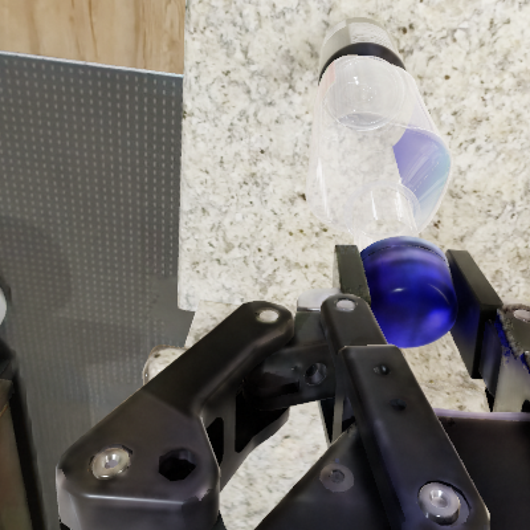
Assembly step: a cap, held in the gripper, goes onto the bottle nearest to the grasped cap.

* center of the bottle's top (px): (386, 242)
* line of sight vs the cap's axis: 47°
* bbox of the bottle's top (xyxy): [353, 214, 419, 268]
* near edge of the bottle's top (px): (381, 214)

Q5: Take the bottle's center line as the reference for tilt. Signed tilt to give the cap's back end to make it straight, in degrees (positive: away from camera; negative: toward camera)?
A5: -9°
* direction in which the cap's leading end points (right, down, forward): [0.04, -0.57, 0.82]
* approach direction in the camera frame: [0.07, -0.44, 0.90]
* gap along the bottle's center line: 34.1 mm
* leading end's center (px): (399, 270)

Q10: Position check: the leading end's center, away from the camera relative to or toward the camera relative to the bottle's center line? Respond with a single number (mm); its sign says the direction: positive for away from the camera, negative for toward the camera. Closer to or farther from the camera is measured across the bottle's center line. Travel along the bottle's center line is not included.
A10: -12.4

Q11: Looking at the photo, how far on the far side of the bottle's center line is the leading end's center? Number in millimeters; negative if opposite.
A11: -12.4
